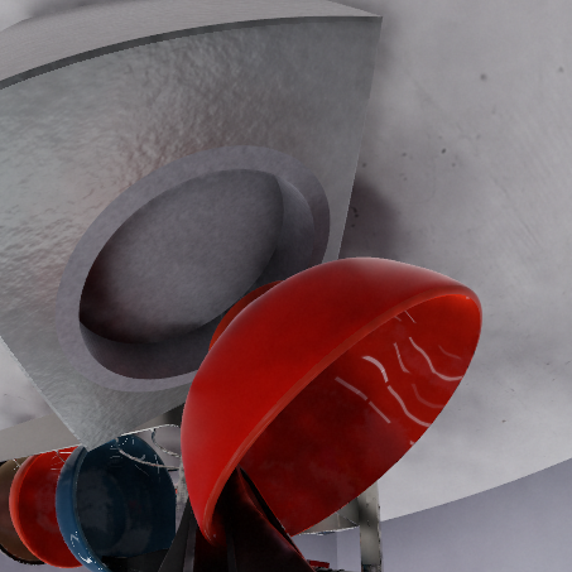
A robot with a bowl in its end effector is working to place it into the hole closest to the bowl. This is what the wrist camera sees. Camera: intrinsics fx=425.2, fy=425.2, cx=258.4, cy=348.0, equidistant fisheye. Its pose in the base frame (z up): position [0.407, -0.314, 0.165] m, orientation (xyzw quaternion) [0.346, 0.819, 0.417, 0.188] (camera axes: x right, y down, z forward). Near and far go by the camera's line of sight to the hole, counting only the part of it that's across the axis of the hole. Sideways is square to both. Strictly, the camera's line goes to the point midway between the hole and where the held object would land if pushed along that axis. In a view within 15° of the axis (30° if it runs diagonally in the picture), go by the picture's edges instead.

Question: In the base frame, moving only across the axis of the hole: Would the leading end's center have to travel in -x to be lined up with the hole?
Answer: Yes

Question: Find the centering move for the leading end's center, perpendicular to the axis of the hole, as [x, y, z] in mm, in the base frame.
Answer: [-10.9, -30.2, 10.3]

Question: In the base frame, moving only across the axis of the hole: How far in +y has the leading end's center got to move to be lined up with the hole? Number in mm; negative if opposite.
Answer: -30.2

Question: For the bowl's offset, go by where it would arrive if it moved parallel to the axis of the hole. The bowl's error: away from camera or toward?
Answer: Away from the camera.

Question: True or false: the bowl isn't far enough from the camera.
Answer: False

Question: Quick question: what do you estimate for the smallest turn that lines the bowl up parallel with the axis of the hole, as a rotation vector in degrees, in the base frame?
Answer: [-5, 6, -5]

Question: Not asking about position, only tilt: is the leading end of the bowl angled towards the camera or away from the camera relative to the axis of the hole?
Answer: Away
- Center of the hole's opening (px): (207, 289)
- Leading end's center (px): (264, 334)
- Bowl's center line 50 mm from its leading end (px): (349, 425)
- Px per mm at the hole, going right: 3.1
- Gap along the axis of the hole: 7.7 mm
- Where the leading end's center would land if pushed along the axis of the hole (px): (253, 321)
